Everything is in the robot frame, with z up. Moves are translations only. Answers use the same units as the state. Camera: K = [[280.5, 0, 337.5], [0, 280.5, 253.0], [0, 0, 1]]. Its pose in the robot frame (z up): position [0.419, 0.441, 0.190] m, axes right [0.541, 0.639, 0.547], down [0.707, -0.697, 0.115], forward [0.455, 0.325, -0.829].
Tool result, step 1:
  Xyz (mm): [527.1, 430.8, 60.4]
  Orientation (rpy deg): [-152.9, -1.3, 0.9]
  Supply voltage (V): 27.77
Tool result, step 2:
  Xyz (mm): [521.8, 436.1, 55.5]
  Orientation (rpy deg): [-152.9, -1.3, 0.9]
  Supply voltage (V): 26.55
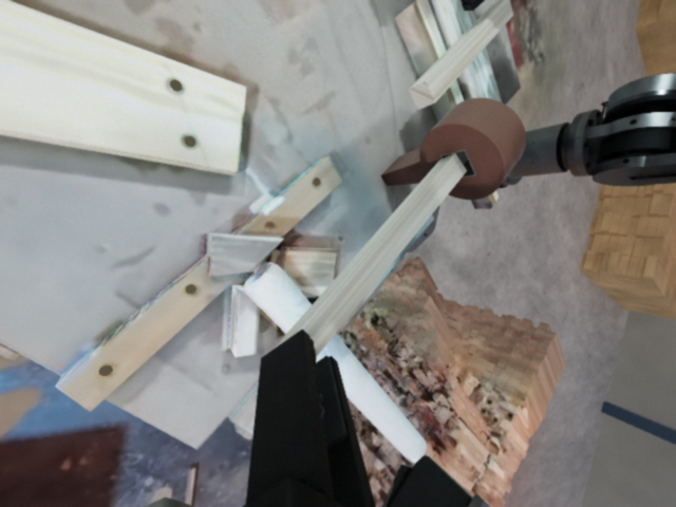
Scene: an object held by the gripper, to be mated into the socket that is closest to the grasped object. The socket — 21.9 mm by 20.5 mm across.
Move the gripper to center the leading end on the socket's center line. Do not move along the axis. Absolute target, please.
[522.8, 436.1, 59.3]
